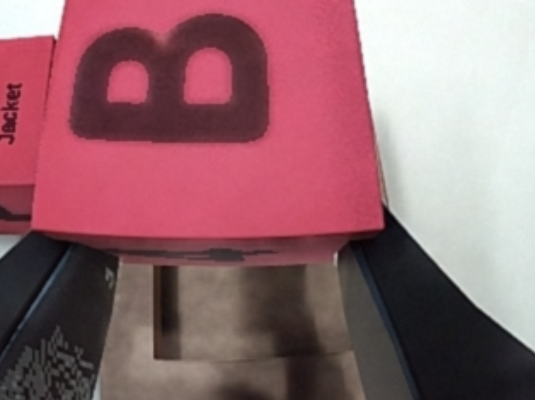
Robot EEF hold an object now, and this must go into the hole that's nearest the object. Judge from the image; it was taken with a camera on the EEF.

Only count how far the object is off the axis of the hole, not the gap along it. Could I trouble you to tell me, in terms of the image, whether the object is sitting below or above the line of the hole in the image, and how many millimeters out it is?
Above, 18.4 mm
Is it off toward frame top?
Yes
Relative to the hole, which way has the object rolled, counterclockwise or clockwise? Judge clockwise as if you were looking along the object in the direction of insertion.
clockwise
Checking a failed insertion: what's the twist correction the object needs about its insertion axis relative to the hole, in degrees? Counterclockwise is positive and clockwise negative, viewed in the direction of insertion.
2°
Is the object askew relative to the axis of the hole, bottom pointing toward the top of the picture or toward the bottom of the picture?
up
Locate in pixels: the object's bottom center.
(230, 163)
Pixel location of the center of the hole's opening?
(249, 266)
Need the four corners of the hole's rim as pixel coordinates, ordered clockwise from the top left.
(154, 182), (336, 171), (359, 349), (153, 360)
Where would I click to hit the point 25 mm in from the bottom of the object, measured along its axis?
(218, 129)
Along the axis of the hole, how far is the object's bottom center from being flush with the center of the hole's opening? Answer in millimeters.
Unclear when looking along the axis: about 35 to 52 mm. A side view would settle it.
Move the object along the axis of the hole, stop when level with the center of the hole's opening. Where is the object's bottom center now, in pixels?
(241, 207)
